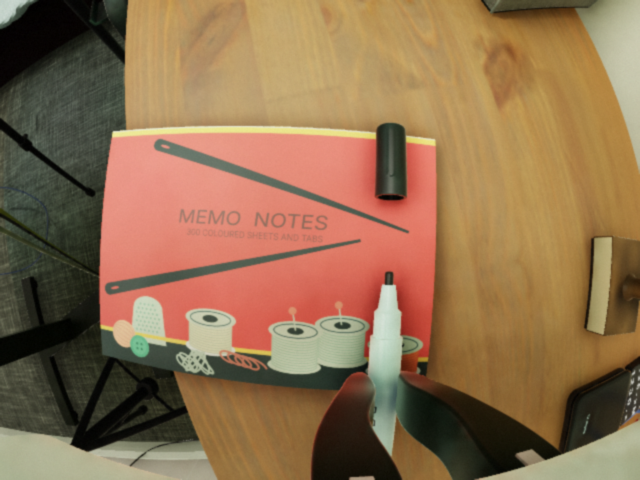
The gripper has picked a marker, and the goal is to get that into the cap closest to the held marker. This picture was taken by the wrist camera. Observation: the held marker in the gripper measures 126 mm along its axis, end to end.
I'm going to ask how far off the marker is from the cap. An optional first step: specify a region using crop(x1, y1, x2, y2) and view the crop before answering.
crop(290, 160, 510, 380)
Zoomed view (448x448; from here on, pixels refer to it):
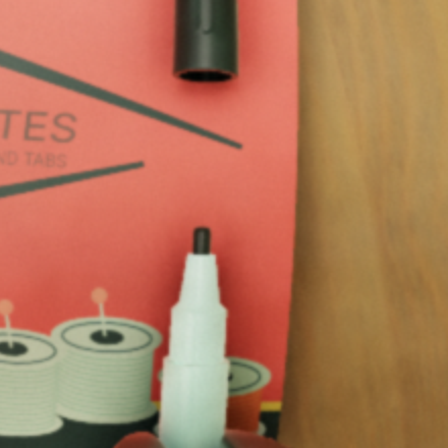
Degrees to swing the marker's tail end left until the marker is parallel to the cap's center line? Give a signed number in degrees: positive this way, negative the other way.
1
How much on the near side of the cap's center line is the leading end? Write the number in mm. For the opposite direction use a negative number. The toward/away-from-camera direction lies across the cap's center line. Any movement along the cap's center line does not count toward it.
2.3
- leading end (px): (202, 226)
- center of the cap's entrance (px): (205, 76)
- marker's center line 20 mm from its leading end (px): (198, 318)
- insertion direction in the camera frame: [0.05, -1.00, 0.07]
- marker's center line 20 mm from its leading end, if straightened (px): (196, 318)
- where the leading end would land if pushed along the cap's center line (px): (207, 74)
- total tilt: 1 deg
